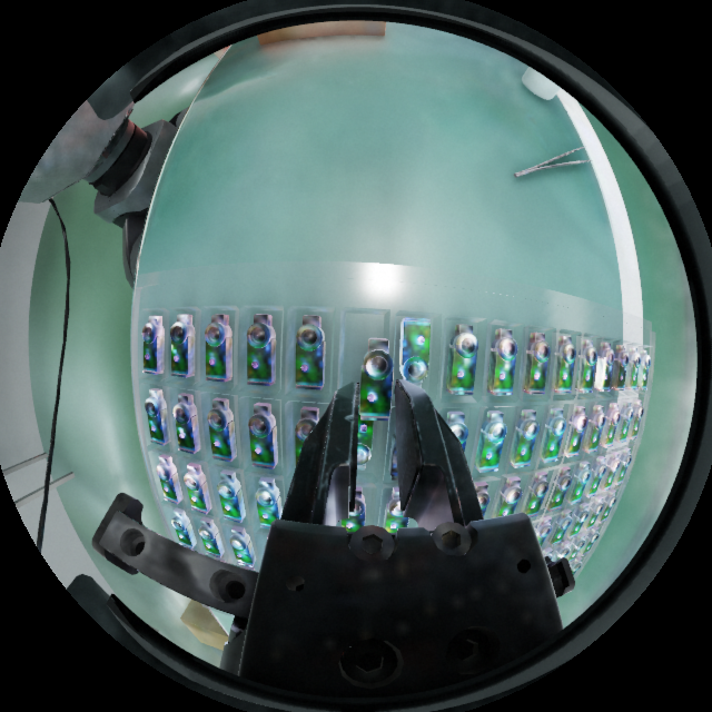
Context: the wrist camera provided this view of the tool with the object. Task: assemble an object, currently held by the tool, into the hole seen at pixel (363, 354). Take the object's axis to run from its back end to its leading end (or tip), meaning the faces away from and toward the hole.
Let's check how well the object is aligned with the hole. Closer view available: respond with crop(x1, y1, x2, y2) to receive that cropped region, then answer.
crop(310, 280, 510, 480)
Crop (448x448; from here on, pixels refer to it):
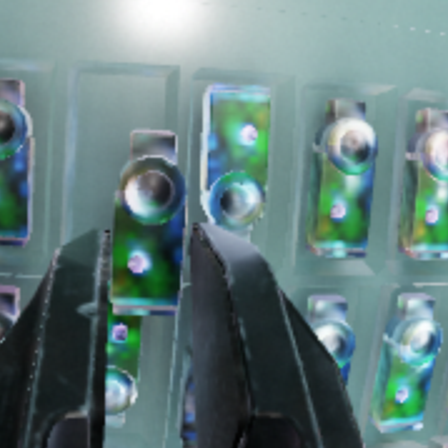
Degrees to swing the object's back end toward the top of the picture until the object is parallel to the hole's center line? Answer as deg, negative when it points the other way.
5
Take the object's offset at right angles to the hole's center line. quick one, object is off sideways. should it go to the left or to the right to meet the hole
to the left
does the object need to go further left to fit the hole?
yes
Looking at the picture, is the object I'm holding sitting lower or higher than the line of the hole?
lower
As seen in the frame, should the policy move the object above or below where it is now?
Above
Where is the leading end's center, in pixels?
(148, 217)
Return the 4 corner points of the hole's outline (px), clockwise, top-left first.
(69, 59), (180, 65), (167, 272), (59, 267)
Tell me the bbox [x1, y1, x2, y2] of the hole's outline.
[59, 59, 180, 272]
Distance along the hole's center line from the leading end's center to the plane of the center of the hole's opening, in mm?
Can't tell exactly from nearly end-on: roughly 0 to 9 mm. A look from the side would settle it.
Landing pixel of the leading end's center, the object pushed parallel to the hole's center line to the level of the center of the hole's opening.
(146, 214)
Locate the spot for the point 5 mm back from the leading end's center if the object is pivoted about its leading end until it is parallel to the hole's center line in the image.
(150, 221)
